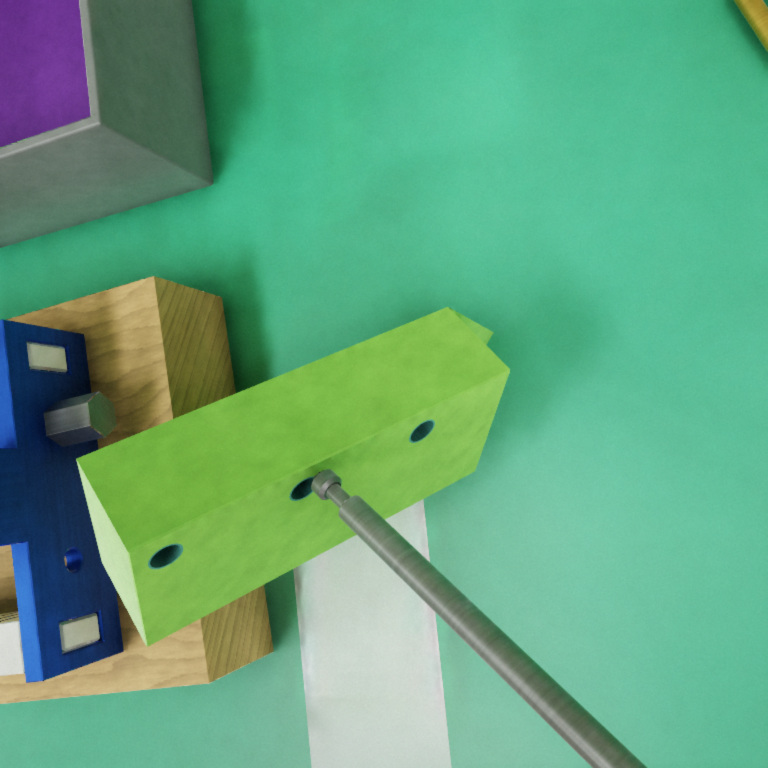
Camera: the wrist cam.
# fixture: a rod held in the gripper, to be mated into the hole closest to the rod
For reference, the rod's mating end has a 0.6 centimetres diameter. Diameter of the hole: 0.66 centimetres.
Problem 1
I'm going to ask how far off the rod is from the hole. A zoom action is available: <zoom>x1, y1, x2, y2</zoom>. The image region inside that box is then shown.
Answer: <zoom>260, 380, 470, 590</zoom>
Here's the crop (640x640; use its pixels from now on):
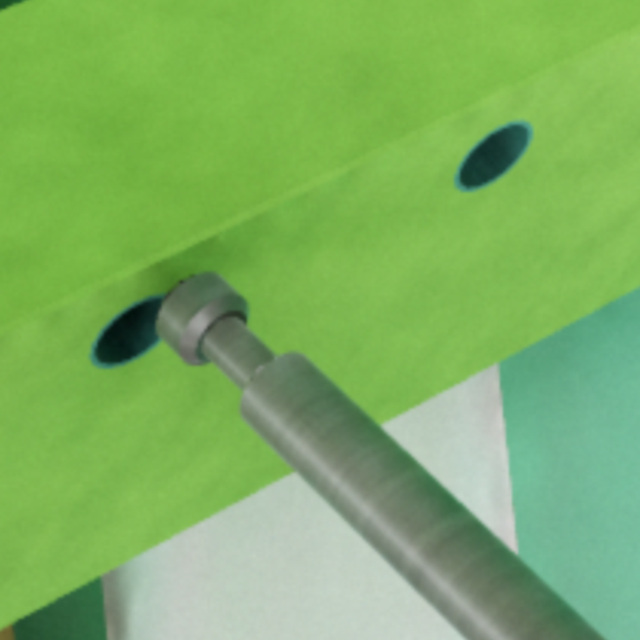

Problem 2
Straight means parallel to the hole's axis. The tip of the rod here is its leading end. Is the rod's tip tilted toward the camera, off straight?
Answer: No.

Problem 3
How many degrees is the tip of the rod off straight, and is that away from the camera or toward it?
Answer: 7°, away from the camera

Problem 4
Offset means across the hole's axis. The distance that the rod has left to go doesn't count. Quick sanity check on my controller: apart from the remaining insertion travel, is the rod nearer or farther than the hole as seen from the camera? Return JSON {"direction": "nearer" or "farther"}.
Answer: {"direction": "nearer"}

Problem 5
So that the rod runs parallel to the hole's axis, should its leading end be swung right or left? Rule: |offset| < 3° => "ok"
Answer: right

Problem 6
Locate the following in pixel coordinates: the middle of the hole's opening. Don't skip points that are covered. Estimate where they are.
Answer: (135, 331)

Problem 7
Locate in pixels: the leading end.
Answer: (184, 300)

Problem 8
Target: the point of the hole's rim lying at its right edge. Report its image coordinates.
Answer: (173, 303)

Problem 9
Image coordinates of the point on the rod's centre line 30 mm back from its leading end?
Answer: (469, 576)

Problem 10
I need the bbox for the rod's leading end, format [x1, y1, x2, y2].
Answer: [149, 265, 218, 336]

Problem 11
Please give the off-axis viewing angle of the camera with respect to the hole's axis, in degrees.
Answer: 63°

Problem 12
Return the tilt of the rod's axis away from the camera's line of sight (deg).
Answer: 56°

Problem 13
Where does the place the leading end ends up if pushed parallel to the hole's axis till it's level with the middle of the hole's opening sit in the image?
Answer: (169, 280)

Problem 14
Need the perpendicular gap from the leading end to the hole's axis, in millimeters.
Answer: 5 mm
